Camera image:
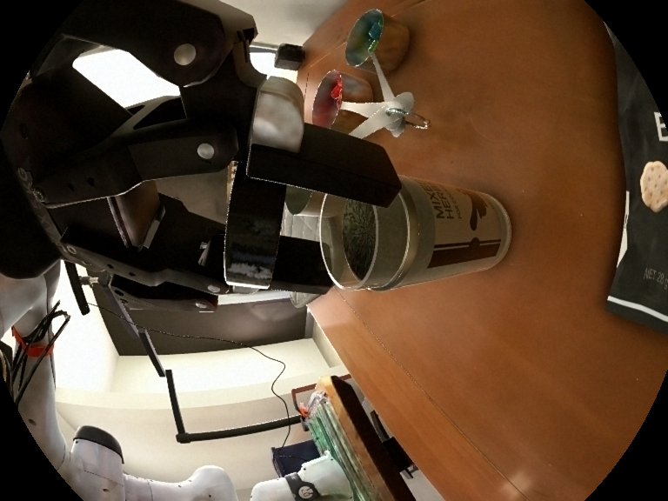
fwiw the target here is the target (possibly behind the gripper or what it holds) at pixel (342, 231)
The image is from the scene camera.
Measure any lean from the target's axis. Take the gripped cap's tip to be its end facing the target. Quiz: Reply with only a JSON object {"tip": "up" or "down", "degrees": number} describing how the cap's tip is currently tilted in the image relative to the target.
{"tip": "down", "degrees": 9}

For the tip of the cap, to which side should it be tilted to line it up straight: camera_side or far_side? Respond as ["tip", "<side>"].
["tip", "far_side"]

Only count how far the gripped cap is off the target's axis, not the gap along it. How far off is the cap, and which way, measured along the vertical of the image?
5 mm toward the top

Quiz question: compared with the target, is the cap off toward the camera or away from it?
Away from it
